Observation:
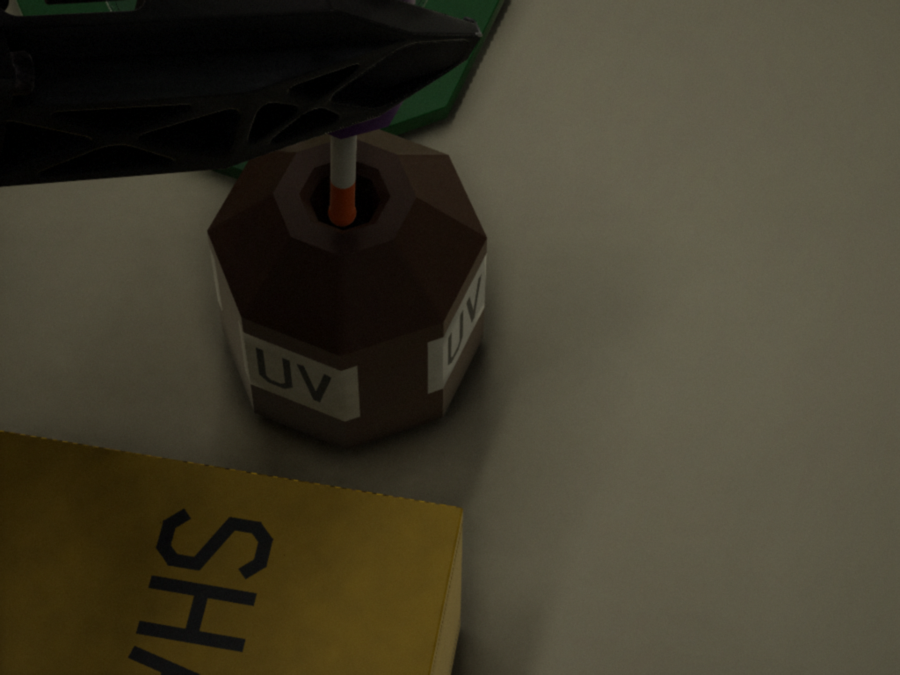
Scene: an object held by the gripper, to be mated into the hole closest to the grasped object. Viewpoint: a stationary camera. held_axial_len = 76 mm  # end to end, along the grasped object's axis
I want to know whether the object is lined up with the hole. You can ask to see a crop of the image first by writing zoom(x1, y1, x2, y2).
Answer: zoom(260, 130, 480, 350)
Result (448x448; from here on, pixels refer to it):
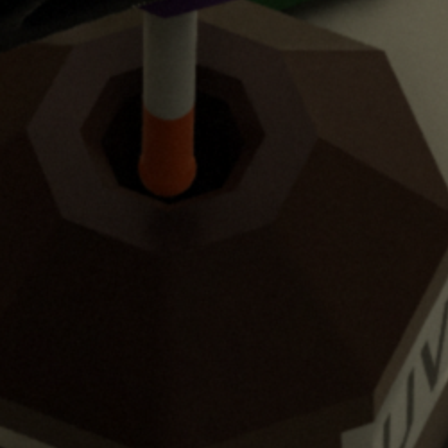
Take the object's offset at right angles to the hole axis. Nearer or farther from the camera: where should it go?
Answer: farther
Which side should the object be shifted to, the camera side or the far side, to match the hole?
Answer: The far side, 6.4 mm.
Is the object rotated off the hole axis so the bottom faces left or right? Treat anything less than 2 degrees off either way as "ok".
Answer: left
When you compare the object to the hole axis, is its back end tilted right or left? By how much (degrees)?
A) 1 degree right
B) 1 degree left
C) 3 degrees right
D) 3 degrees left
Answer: C
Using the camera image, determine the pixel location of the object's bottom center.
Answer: [166, 183]
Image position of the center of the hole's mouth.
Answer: [172, 133]
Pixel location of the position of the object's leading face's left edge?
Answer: [140, 184]
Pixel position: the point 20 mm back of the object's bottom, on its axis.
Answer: [170, 39]
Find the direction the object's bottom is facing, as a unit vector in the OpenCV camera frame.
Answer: [-0.05, 0.51, 0.86]
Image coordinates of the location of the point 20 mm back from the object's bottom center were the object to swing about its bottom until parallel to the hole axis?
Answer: [158, 41]
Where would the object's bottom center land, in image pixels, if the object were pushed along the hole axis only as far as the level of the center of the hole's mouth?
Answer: [167, 200]
